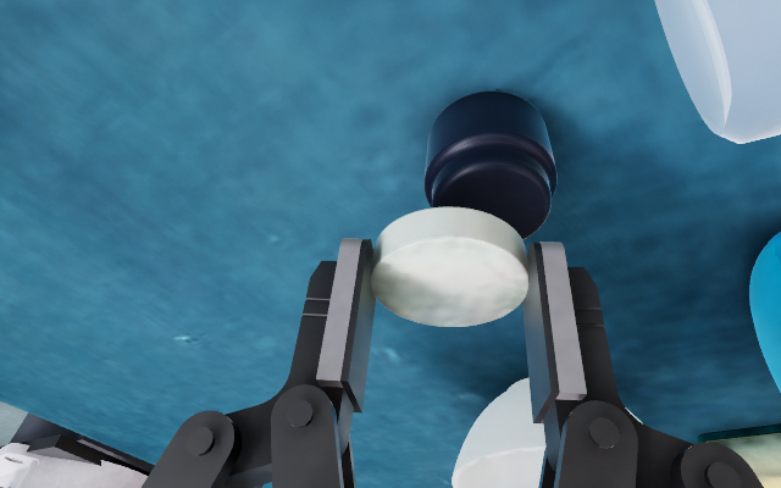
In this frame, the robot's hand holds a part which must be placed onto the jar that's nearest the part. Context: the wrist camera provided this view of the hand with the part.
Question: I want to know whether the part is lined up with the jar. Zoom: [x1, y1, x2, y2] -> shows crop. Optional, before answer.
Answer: [300, 50, 620, 370]
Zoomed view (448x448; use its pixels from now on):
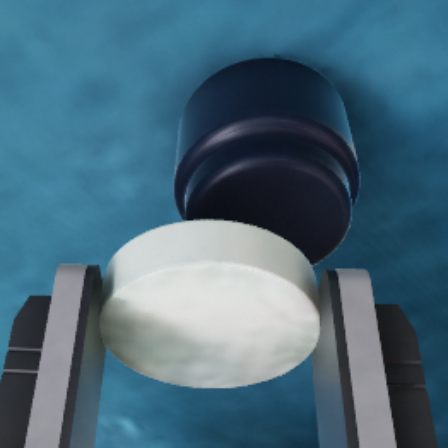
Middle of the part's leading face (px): [207, 290]
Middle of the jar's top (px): [266, 225]
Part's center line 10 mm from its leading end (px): [207, 334]
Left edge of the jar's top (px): [184, 228]
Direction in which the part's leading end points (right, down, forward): [0.08, -0.78, 0.62]
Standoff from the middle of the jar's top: 20.1 mm
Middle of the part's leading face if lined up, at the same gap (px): [271, 297]
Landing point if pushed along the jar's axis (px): [209, 218]
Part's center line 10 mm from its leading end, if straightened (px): [207, 331]

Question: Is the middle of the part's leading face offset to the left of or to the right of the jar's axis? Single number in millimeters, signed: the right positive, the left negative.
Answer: -11.9

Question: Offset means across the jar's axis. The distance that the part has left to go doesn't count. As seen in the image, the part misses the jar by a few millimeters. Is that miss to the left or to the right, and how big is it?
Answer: To the left, 11.9 mm

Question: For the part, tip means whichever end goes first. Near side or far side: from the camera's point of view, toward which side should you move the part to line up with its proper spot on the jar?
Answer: Far side

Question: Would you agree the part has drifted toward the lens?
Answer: Yes

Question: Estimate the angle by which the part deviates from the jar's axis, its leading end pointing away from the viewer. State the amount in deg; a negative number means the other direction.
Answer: -4

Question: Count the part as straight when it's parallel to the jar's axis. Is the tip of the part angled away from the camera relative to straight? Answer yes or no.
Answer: no
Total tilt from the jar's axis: 4°
